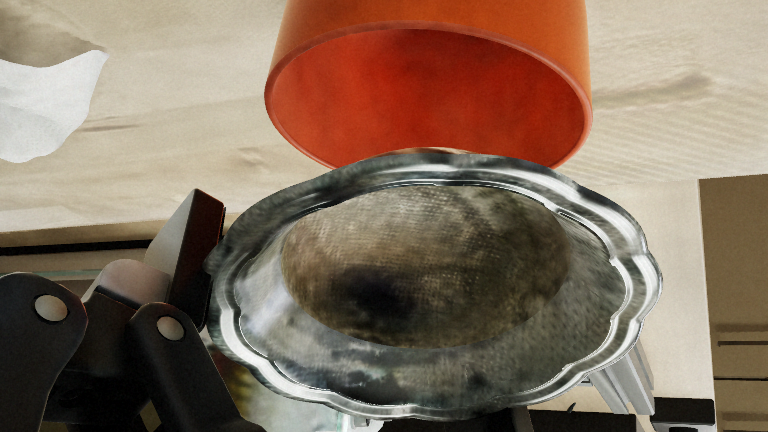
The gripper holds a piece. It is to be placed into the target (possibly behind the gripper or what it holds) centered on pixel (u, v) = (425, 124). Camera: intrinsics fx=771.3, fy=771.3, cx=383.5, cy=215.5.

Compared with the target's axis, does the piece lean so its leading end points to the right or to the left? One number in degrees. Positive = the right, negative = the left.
-6
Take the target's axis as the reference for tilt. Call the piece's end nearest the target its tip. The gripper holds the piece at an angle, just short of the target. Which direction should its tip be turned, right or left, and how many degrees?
Right, 6 degrees
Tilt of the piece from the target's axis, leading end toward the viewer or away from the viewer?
Away
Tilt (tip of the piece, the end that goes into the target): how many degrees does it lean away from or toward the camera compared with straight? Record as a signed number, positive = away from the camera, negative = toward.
19°
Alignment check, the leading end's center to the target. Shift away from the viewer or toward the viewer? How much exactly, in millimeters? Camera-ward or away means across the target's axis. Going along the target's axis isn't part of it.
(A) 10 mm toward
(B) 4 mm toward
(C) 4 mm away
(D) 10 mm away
B
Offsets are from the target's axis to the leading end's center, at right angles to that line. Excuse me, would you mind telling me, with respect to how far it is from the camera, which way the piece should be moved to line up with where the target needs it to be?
Nearer the camera
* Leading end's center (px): [423, 211]
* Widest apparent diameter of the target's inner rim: 313 px
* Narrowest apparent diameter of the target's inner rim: 157 px
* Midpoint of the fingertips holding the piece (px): [345, 281]
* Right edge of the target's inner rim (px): [580, 138]
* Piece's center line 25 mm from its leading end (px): [427, 302]
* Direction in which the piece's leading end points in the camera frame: [0.00, -0.74, 0.67]
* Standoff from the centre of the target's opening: 20 mm
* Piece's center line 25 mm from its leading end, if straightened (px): [413, 319]
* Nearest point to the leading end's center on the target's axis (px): [417, 203]
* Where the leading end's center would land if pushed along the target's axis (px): [430, 133]
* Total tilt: 20°
